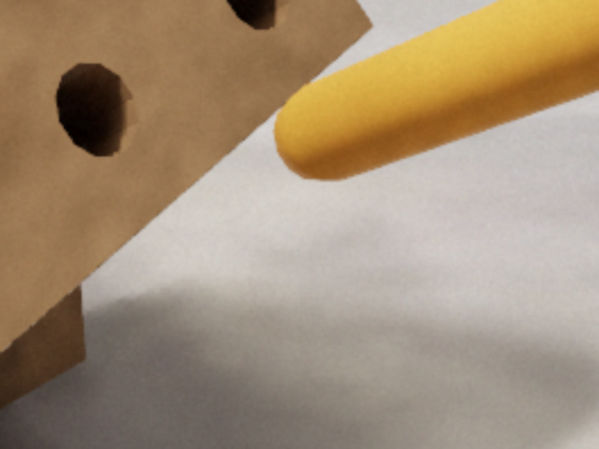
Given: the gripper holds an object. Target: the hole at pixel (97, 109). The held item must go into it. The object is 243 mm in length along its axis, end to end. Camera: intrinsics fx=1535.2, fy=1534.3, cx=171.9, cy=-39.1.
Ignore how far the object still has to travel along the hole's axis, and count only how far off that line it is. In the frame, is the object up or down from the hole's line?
It's down from the line in the frame.
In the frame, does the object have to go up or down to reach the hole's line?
It has to go up in the frame.
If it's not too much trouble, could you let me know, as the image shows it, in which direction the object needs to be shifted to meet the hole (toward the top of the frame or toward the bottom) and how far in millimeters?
Toward the top of the frame, 8.5 mm
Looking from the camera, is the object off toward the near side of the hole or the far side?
Near side
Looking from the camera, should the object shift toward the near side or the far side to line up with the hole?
Far side
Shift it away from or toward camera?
Away
